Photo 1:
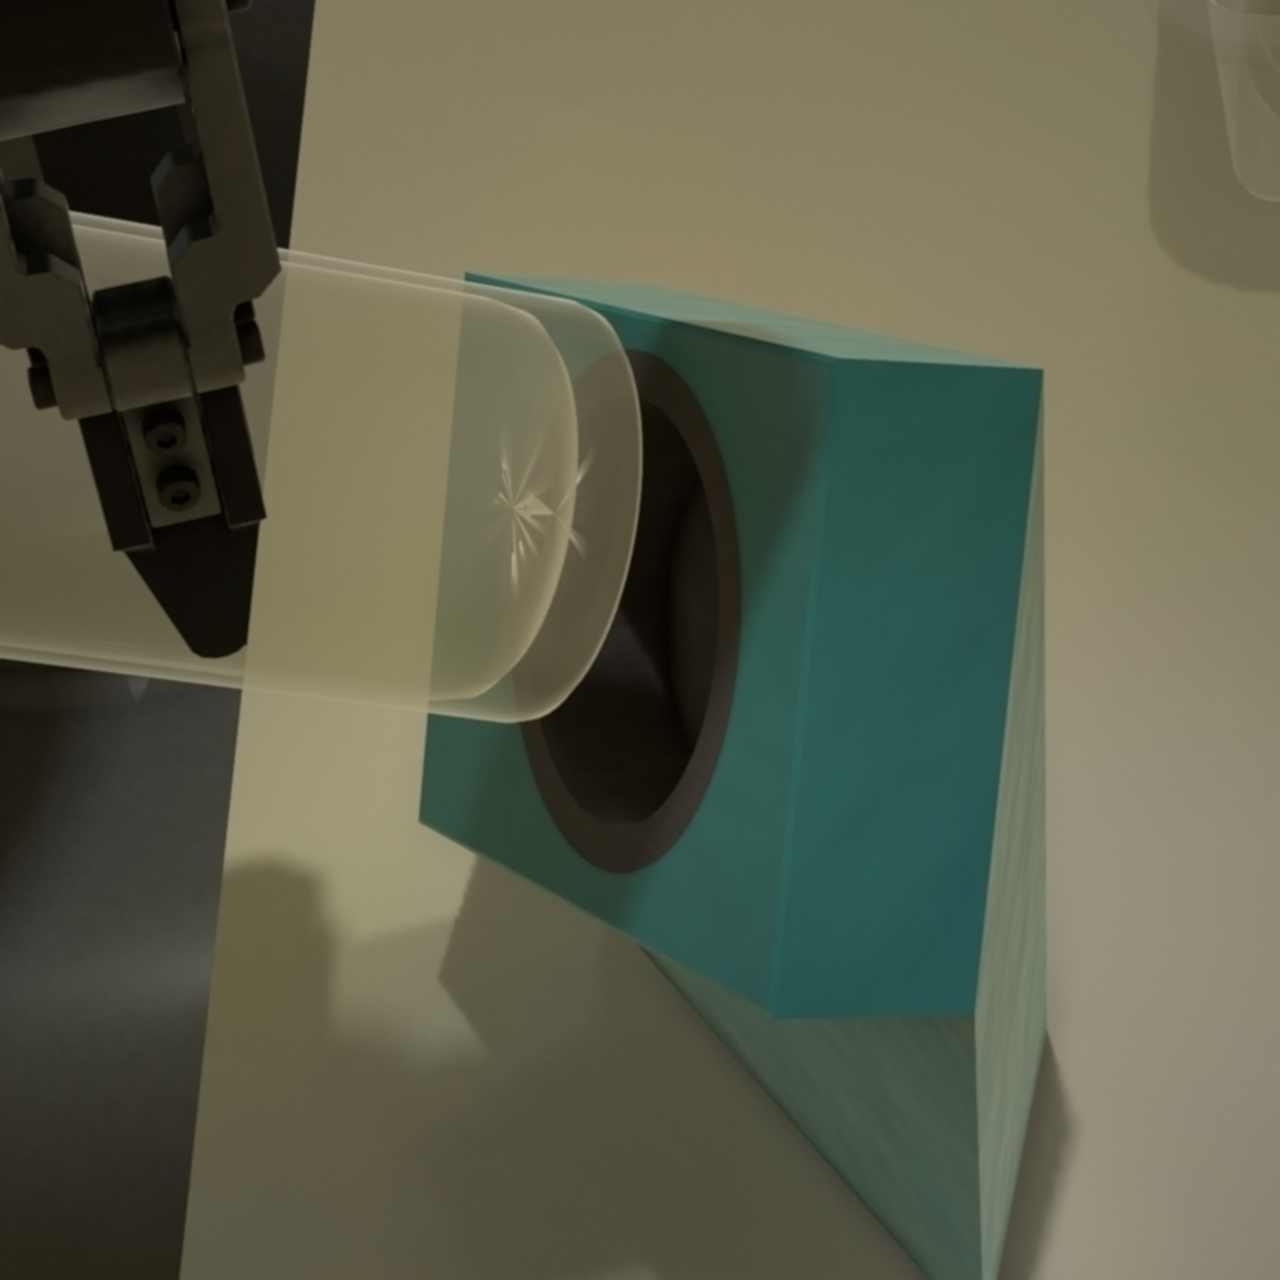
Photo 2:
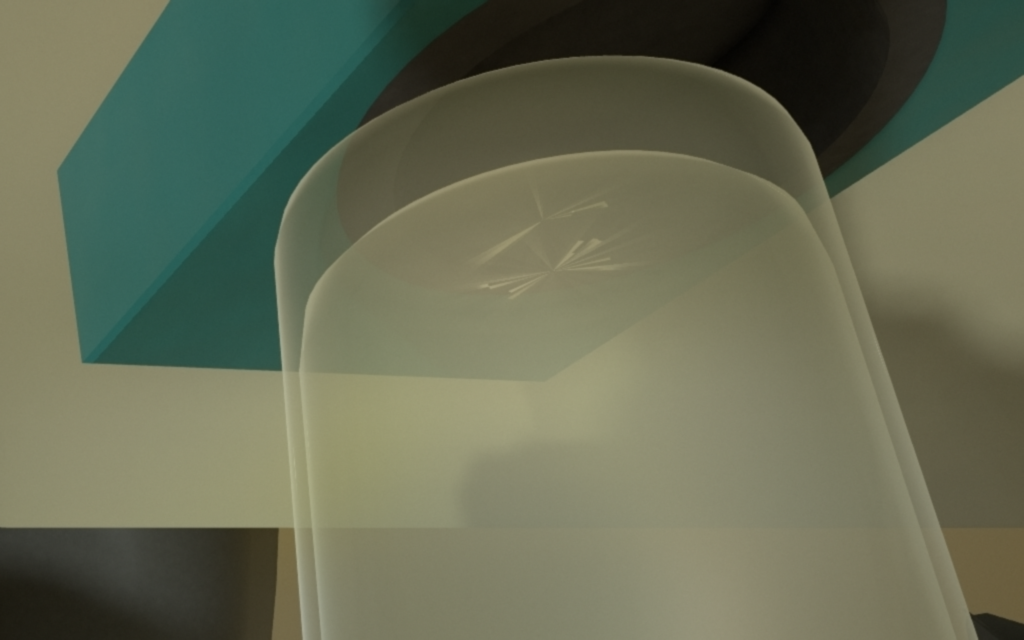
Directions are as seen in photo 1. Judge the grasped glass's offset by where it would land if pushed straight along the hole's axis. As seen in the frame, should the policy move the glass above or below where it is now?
Below
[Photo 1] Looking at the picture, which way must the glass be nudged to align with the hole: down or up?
Down
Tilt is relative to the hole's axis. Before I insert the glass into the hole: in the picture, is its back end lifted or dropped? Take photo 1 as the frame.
Lifted
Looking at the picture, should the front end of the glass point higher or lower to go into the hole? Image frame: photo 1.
higher
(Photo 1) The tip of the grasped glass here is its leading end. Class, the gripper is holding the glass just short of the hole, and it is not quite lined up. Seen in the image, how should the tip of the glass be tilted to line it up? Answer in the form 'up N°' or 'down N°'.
up 6°
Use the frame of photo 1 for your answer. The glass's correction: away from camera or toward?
Toward the camera.
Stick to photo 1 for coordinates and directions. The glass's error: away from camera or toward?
Away from the camera.
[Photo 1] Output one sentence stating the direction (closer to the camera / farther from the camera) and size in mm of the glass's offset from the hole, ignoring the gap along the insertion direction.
The glass is 6.3 mm farther from the camera.
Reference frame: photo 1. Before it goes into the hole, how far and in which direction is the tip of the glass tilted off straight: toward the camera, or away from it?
3° toward the camera
